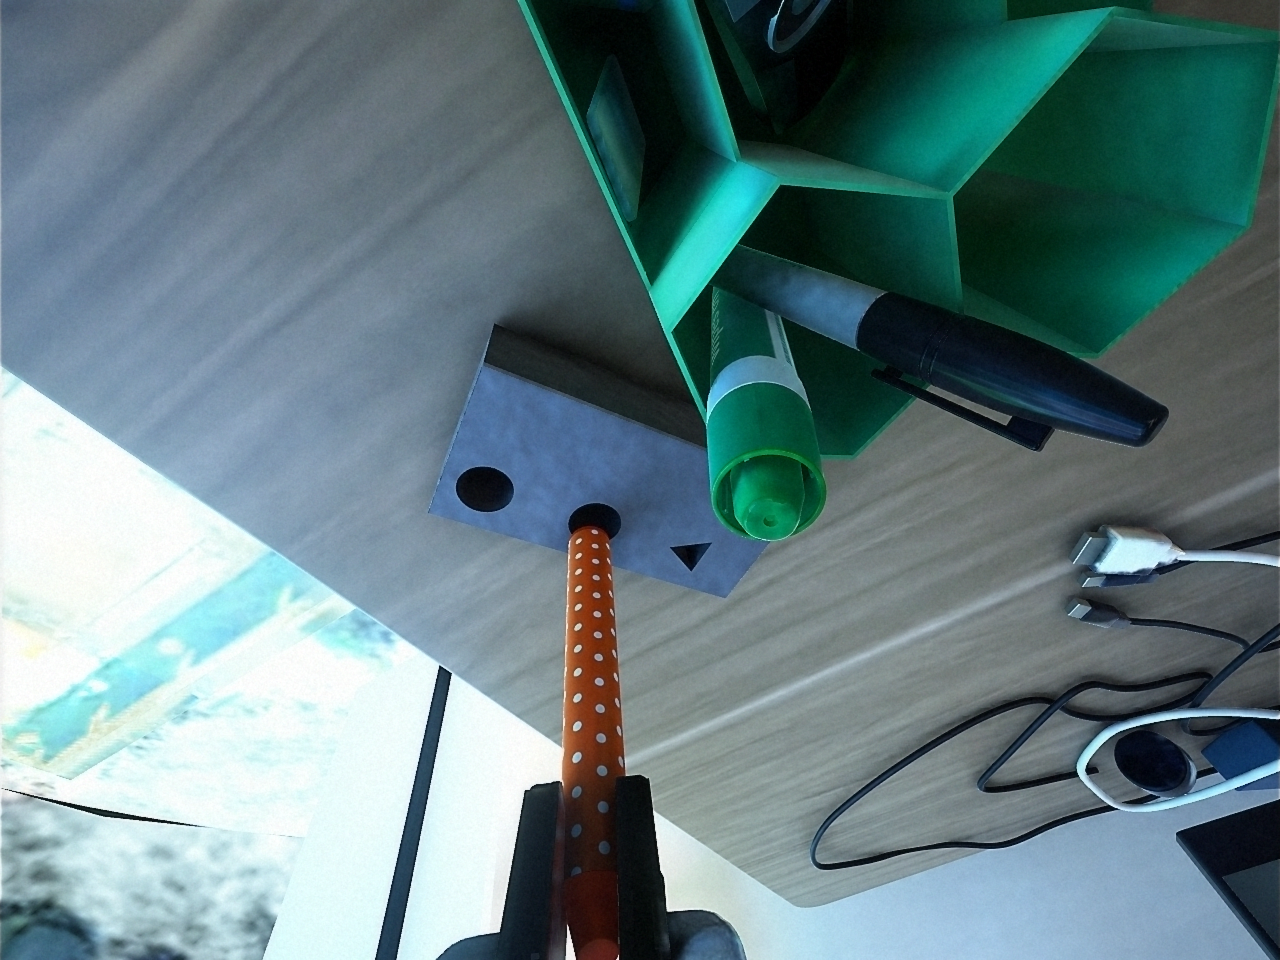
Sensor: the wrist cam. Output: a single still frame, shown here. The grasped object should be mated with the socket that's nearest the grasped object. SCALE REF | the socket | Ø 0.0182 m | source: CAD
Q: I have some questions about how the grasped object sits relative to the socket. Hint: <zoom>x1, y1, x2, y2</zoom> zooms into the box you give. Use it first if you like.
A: <zoom>480, 450, 670, 640</zoom>
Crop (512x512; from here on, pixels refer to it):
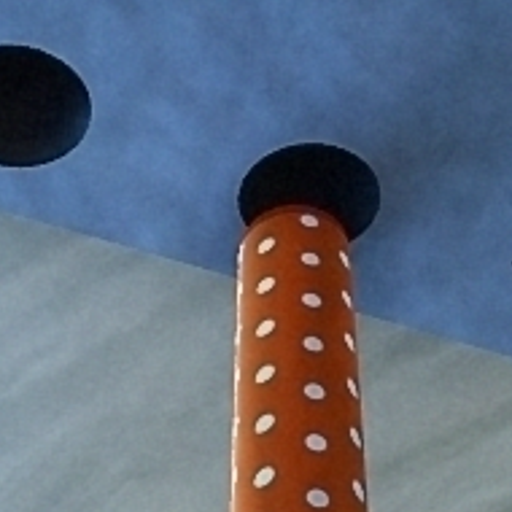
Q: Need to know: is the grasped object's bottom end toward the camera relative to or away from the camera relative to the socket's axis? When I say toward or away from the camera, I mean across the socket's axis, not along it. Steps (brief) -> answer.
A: Leading end at (294, 246), socket at (309, 199)
Gap along the axis ≈ 3.2 mm
Pushed straight in, it lands at (294, 229)
Its miss has a component of 29.0 px away from the camera
Scale that way ≈ 5.92 px/mm
Offset = 29.0 / 5.92 = 4.9 mm
So: away
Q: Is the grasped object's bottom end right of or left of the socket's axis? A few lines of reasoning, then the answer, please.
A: Leading end at (294, 246), socket at (309, 199)
Gap along the axis ≈ 3.2 mm
Pushed straight in, it lands at (294, 229)
Its miss has a component of 17.4 px left
Scale that way ≈ 7.77 px/mm
Offset = 17.4 / 7.77 = 2.2 mm
So: left
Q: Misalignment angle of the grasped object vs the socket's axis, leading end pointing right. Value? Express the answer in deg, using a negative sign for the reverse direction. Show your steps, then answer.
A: Leading end at (294, 246)
30 mm back along its center line: (297, 411)
If it were straight, that would be at (304, 422)
The difference has a component of 5.5 px left
At about 8.95 px/mm, that's 5.5 / 8.95 = 0.6 mm
Its rear end leans asin(0.6 / 30) = 1° that way, so its leading end points right
So: 1
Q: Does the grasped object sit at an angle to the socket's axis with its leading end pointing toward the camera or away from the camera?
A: away
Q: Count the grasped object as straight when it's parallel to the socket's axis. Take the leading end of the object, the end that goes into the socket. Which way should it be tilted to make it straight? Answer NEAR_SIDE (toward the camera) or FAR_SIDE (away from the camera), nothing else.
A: NEAR_SIDE
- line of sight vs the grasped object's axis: 38°
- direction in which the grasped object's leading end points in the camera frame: [-0.08, -0.53, 0.85]
